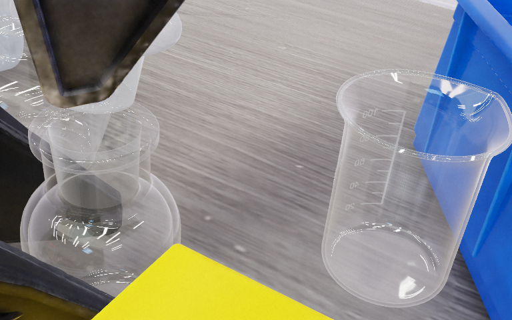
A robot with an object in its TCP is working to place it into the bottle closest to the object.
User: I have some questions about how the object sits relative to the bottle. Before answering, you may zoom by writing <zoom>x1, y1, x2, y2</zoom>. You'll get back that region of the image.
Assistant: <zoom>0, 30, 190, 220</zoom>
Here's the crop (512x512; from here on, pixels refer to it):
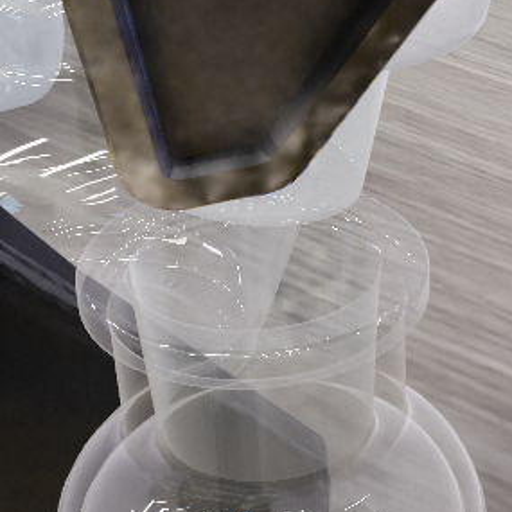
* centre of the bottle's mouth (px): [254, 257]
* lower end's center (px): [246, 168]
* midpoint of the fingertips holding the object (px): [302, 52]
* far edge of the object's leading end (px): [242, 116]
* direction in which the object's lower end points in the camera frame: [-0.22, 0.83, 0.51]
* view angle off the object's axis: 62°
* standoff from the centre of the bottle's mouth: 9.8 mm
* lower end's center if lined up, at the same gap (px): [247, 167]
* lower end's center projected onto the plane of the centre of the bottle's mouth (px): [253, 258]
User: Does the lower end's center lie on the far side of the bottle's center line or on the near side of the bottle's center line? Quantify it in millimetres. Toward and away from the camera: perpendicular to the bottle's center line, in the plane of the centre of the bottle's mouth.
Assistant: near side, 0.2 mm
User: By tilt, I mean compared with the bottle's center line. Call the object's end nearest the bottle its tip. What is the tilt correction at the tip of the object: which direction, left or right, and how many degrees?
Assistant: Right, 9°
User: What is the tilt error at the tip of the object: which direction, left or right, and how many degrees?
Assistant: Left, 9°
